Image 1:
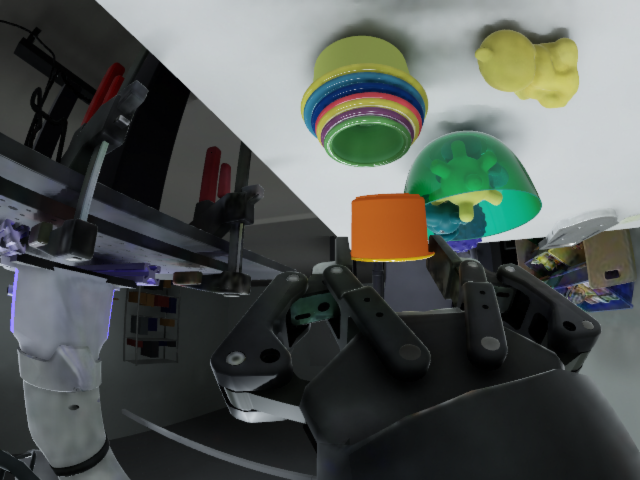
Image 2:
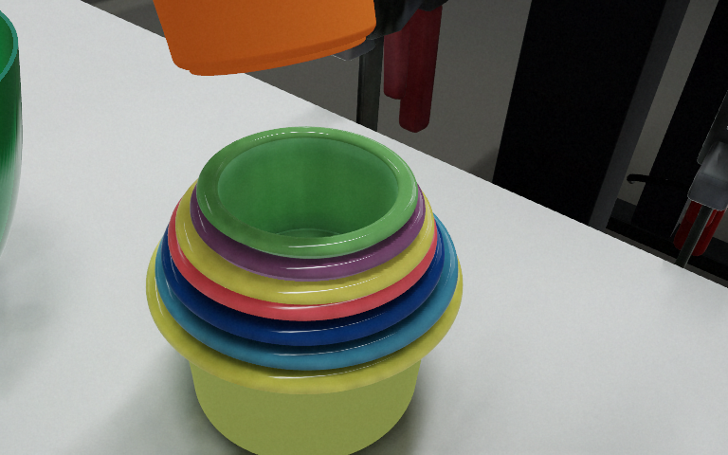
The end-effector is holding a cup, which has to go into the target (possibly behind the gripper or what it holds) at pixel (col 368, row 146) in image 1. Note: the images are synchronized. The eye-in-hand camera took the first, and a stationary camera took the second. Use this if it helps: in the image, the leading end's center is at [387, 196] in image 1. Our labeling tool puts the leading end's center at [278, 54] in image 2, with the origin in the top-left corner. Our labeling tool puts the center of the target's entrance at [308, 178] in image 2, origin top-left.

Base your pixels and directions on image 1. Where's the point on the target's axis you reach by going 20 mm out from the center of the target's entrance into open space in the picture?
[370, 174]
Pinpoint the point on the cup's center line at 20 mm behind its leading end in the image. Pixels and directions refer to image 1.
[389, 231]
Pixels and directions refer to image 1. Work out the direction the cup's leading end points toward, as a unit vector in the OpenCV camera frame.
[-0.04, -1.00, -0.06]
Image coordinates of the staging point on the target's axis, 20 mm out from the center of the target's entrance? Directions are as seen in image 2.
[309, 105]
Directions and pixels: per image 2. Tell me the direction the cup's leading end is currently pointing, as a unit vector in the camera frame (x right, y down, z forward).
[0.16, 0.90, 0.40]
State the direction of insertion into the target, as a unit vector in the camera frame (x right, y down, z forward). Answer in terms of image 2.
[-0.06, 0.79, 0.62]
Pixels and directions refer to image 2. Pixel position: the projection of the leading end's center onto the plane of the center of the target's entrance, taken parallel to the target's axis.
[281, 192]
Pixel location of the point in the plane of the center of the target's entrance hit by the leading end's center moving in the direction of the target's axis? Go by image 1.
[382, 145]
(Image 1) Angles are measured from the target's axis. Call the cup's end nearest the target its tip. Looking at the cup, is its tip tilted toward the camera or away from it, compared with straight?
toward
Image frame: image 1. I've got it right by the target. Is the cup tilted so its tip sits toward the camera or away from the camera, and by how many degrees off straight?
Tip toward the camera, 19°
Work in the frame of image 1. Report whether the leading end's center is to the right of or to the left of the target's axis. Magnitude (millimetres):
9 mm right
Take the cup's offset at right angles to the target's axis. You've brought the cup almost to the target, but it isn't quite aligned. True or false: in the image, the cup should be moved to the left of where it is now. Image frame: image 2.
False
